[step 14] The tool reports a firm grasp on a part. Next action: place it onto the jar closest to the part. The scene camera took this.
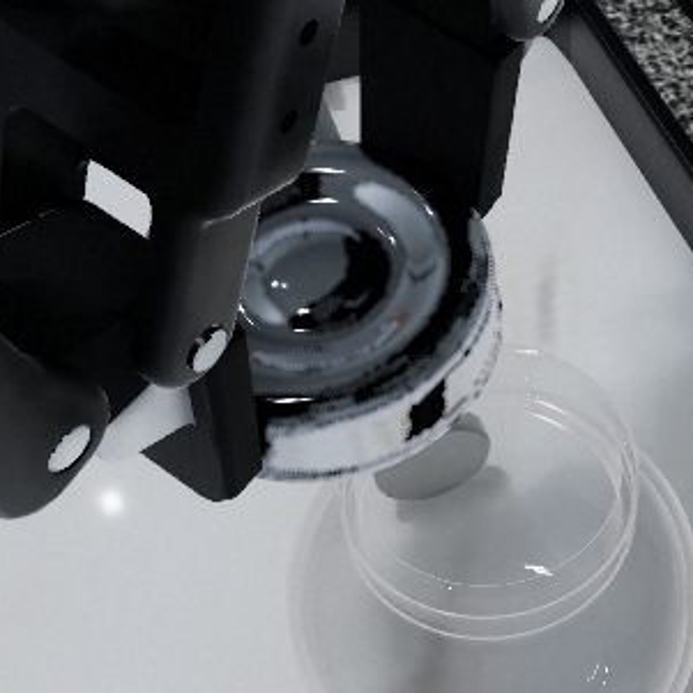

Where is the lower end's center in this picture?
(323, 327)

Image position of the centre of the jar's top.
(486, 459)

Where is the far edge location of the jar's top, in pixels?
(466, 339)

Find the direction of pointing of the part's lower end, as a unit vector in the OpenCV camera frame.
[0.02, 0.62, 0.79]

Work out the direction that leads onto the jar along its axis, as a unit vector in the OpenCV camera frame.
[0.01, 0.62, 0.78]

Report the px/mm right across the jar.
6.3

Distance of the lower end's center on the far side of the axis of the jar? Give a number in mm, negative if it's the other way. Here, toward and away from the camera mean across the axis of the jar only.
10.4

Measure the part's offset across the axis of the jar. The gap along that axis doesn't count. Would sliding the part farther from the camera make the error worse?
Yes

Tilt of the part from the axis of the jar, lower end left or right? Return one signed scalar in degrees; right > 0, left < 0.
1
